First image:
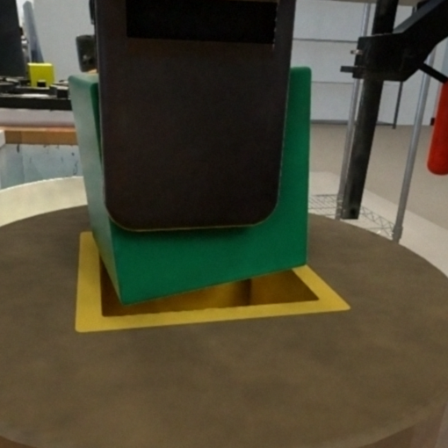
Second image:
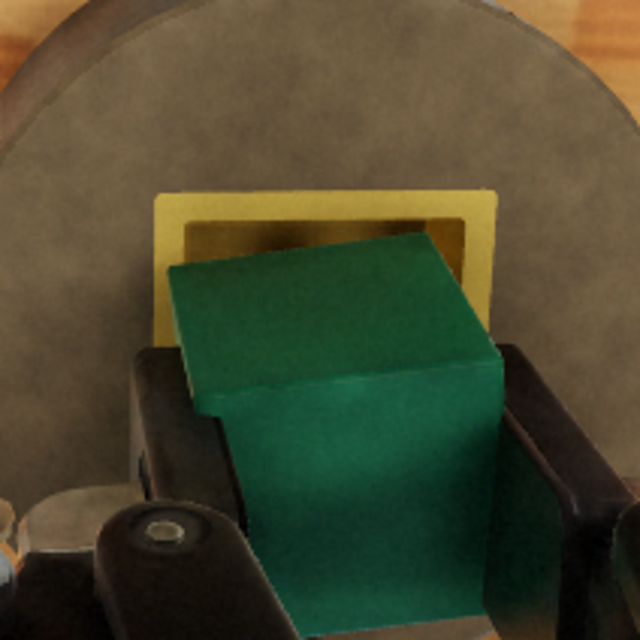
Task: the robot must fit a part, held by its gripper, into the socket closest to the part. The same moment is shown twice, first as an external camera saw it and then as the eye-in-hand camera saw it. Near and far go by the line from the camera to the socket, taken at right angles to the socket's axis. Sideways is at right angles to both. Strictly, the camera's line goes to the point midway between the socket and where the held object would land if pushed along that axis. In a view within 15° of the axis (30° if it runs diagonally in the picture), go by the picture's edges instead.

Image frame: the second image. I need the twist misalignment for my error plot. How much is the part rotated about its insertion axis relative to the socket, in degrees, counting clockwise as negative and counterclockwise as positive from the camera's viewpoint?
7.4°
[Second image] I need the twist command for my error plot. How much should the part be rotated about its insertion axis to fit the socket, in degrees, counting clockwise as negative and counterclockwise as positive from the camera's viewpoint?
-7.4°
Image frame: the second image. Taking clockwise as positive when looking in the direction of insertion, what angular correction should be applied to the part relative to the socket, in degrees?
7.4°
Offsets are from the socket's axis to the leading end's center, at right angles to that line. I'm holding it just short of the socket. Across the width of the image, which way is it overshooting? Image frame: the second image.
To the left.
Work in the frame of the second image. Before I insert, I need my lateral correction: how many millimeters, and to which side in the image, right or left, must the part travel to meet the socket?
1.9 mm, right
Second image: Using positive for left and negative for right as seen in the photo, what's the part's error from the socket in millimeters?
+1.9 mm
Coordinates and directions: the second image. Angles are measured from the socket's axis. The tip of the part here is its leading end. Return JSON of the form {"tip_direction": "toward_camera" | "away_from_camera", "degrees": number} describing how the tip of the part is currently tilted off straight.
{"tip_direction": "toward_camera", "degrees": 5.2}
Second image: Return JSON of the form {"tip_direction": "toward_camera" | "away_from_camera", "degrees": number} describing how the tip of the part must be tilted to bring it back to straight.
{"tip_direction": "away_from_camera", "degrees": 5.2}
